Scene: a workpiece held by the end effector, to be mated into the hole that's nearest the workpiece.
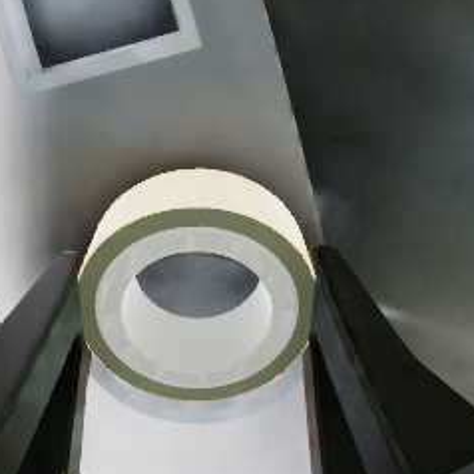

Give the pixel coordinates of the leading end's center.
[198, 266]
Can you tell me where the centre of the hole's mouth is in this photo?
[194, 341]
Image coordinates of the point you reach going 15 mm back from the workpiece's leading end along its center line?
[196, 308]
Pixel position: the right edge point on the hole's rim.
[296, 343]
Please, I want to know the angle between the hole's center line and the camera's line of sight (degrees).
37 degrees
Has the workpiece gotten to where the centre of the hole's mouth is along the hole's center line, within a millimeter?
yes
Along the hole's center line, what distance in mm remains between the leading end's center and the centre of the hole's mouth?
1.0 mm
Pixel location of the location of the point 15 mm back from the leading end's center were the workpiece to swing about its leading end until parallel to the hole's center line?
[195, 307]
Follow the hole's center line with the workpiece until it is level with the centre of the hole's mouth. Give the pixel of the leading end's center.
[198, 264]
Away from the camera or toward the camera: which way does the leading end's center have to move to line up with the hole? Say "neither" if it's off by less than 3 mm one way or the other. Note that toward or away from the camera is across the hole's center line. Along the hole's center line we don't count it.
away
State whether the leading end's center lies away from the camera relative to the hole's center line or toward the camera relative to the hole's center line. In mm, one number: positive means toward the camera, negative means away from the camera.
19.6
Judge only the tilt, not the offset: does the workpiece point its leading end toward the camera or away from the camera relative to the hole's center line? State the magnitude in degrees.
0 degrees
